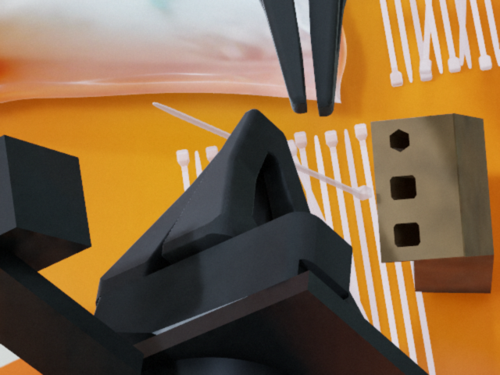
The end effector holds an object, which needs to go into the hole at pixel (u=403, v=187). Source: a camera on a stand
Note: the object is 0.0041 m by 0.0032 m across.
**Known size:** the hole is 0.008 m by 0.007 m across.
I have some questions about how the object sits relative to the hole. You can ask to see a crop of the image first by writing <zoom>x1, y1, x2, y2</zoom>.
<zoom>270, 90, 450, 270</zoom>
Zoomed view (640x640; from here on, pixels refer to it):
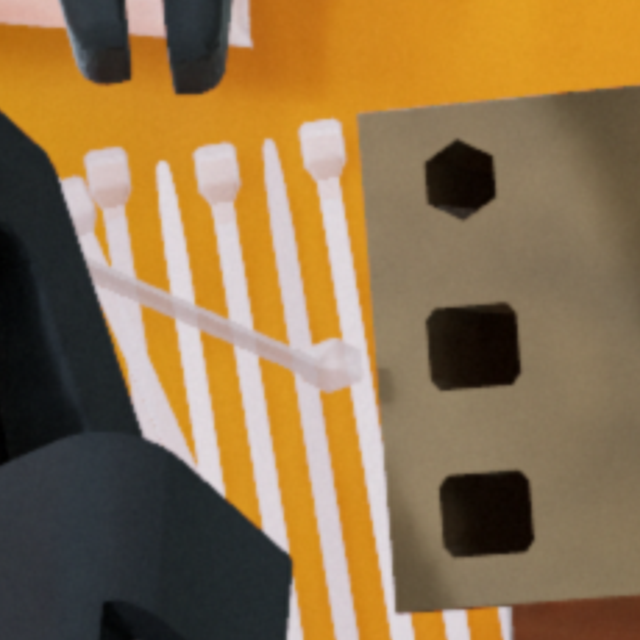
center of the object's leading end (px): (346, 371)
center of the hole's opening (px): (473, 346)
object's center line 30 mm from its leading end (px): (132, 277)
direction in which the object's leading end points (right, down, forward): [0.62, 0.26, 0.74]
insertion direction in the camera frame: [0.36, 0.01, 0.93]
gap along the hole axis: 4.7 mm
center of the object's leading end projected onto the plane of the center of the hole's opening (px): (363, 372)
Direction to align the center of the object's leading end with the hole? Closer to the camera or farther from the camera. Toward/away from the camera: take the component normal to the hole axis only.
closer
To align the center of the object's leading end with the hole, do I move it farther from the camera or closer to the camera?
closer
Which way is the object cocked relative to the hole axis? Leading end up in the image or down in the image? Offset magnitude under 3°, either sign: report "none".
down
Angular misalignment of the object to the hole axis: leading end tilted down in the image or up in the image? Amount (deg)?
down, 14°
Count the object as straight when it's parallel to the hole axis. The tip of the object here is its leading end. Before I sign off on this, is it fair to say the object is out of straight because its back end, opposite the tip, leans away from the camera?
Yes
